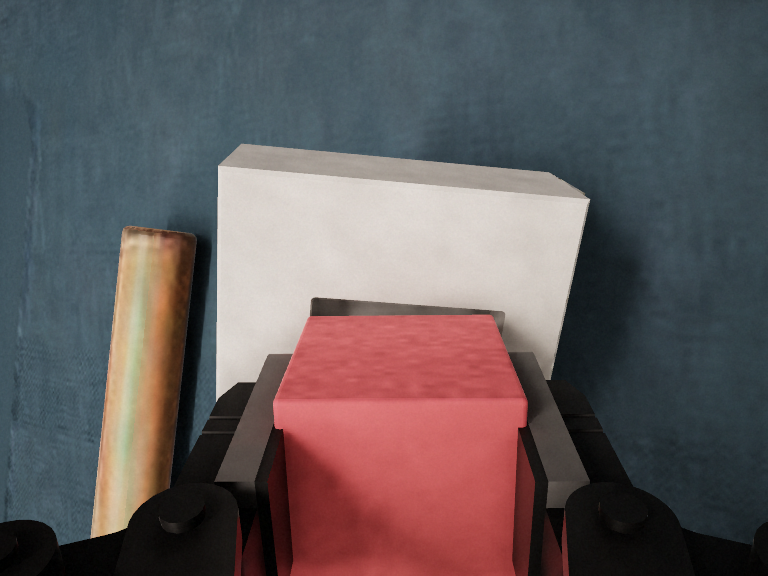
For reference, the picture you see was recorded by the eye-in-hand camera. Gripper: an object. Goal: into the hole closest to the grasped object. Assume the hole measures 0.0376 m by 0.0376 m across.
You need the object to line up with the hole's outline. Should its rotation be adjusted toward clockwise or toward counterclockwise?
It should be adjusted toward clockwise.
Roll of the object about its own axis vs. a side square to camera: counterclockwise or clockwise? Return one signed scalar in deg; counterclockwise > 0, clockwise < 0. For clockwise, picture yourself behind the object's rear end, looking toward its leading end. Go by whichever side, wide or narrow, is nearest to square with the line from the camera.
0
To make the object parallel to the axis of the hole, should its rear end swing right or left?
right
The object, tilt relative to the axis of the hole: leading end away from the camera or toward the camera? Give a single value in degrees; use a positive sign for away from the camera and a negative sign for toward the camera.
5
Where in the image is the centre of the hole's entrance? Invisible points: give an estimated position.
[399, 390]
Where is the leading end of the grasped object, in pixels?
[400, 398]
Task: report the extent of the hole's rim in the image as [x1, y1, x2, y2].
[300, 296, 506, 472]
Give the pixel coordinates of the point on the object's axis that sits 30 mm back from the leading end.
[400, 489]
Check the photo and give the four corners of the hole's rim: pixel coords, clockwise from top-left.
[310, 296], [506, 311], [476, 472], [300, 462]
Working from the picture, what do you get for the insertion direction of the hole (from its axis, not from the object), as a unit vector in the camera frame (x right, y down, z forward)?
[-0.05, -0.36, 0.93]
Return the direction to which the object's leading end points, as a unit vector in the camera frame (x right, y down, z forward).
[0.02, -0.30, 0.96]
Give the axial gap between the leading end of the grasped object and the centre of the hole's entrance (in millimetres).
2.7 mm
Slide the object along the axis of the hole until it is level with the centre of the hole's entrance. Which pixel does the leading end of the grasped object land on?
[399, 391]
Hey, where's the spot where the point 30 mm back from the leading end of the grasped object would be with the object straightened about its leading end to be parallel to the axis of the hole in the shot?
[415, 500]
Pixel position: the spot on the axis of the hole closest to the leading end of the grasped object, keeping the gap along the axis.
[400, 397]
